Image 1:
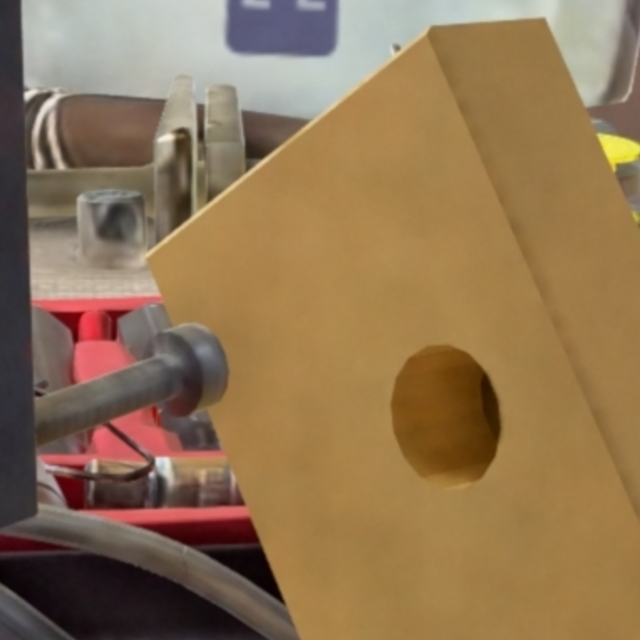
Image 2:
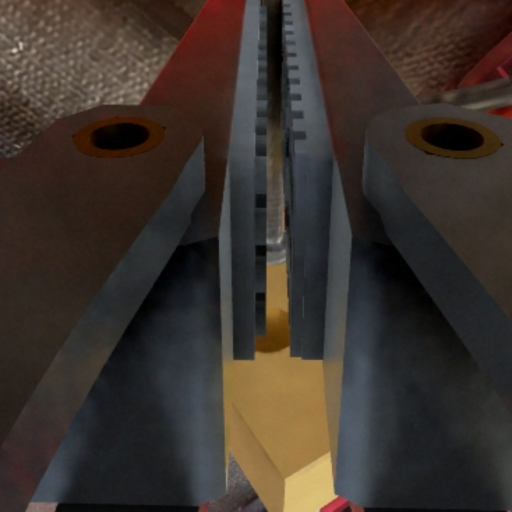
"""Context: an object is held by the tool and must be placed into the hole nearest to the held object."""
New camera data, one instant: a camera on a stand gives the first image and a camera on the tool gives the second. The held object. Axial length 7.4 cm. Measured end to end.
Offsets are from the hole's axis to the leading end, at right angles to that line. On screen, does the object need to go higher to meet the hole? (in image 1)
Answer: No
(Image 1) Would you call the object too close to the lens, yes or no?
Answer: Yes
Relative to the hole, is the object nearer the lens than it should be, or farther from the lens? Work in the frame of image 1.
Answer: Nearer
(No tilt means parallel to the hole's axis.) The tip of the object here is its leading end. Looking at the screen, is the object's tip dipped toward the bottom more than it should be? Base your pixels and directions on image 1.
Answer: No
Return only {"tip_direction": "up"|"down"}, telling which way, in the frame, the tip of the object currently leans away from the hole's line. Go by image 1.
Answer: {"tip_direction": "up"}
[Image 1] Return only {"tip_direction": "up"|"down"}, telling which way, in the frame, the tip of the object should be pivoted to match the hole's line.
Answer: {"tip_direction": "down"}
